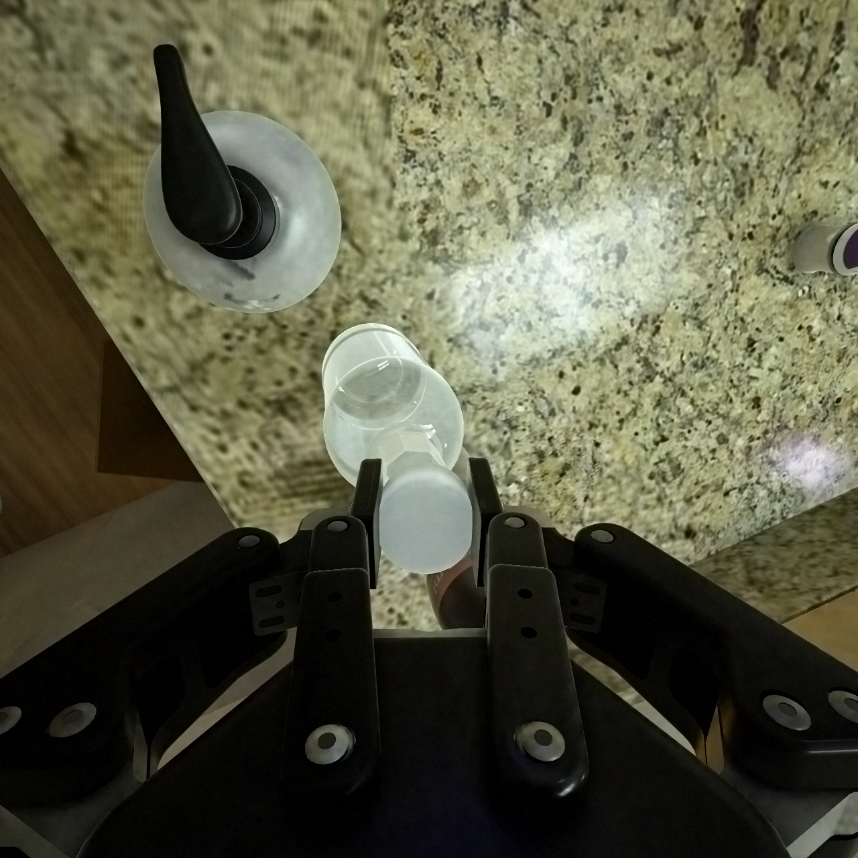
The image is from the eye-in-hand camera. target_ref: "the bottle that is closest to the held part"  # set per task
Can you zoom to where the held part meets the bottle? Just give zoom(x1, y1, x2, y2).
zoom(340, 440, 500, 600)
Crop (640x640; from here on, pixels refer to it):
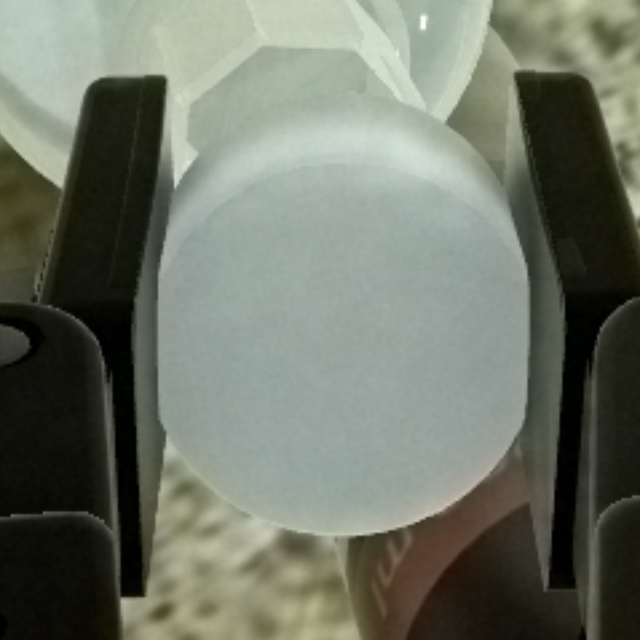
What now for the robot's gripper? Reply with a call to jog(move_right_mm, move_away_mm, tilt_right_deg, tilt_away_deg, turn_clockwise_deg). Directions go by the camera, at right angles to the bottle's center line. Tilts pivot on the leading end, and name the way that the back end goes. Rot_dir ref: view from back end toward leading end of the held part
jog(0.3, -2.3, 6, 13, 0)
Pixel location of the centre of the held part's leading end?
[338, 269]
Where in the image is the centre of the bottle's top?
[296, 151]
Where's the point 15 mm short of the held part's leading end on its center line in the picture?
[342, 337]
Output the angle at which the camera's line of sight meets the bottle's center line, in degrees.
28°
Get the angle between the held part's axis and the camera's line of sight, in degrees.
19°
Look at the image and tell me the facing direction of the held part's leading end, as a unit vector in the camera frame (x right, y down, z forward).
[-0.03, -0.18, 0.98]
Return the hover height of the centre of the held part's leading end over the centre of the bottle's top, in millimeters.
16.8 mm
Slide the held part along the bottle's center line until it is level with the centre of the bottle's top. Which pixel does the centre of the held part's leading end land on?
[301, 175]
